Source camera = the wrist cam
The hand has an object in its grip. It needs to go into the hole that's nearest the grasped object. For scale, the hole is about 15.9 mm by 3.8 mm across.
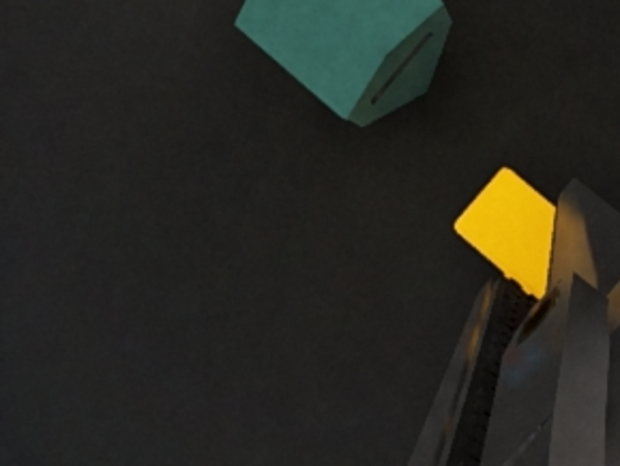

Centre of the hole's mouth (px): (401, 67)
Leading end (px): (478, 196)
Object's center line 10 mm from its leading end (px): (519, 231)
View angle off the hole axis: 77°
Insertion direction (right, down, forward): [-0.76, -0.64, 0.09]
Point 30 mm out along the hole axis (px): (524, 171)
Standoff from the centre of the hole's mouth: 26.3 mm
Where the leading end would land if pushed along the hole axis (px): (373, 106)
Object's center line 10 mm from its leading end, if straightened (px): (519, 231)
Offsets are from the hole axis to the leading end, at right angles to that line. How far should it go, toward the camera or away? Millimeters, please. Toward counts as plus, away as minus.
+3.0 mm
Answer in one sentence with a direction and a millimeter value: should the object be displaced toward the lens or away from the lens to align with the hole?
It should be displaced 3.0 mm toward the lens.
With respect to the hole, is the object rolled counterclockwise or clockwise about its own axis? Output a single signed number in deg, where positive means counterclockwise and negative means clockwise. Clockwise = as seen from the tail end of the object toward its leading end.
-8
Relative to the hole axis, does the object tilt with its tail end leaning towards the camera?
Yes
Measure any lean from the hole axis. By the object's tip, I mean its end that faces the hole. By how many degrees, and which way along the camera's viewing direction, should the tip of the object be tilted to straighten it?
3° toward the camera
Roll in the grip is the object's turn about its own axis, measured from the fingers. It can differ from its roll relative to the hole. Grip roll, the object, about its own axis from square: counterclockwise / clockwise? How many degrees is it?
Clockwise, 20°
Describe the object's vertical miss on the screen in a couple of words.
Too far down
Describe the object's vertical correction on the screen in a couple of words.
Move it up
